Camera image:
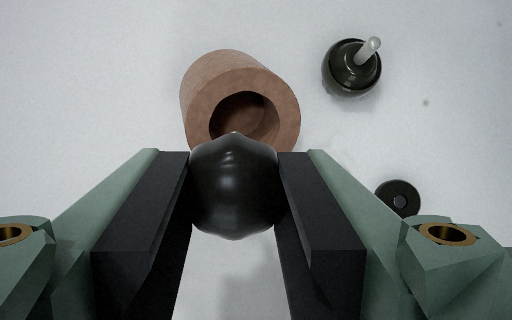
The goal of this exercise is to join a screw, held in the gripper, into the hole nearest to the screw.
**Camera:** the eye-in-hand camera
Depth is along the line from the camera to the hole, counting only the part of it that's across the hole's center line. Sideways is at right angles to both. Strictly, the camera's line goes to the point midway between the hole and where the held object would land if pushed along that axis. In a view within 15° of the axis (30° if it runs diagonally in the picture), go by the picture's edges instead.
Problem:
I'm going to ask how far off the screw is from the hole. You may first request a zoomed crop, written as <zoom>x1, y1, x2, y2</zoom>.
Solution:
<zoom>140, 60, 350, 270</zoom>
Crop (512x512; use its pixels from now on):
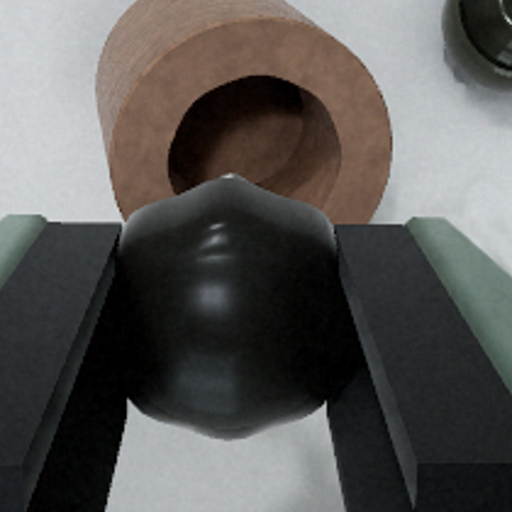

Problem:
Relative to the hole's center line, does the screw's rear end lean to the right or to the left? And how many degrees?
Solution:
left, 12 deg

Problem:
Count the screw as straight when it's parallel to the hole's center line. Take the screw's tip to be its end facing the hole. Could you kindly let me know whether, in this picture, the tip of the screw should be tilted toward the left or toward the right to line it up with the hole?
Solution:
The tip should be tilted toward the left.

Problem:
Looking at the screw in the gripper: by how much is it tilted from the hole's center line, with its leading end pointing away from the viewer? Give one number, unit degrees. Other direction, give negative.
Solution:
0

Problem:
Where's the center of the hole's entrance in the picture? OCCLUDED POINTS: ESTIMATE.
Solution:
(256, 162)

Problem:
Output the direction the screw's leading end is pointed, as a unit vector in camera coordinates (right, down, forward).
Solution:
[-0.04, -0.48, 0.88]

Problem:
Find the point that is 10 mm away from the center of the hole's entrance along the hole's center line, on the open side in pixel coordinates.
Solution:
(271, 187)

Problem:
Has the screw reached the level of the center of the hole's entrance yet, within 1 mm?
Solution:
no

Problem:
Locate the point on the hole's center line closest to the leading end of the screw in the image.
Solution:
(266, 178)

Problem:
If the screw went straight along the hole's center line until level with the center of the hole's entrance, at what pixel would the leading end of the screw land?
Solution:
(222, 177)
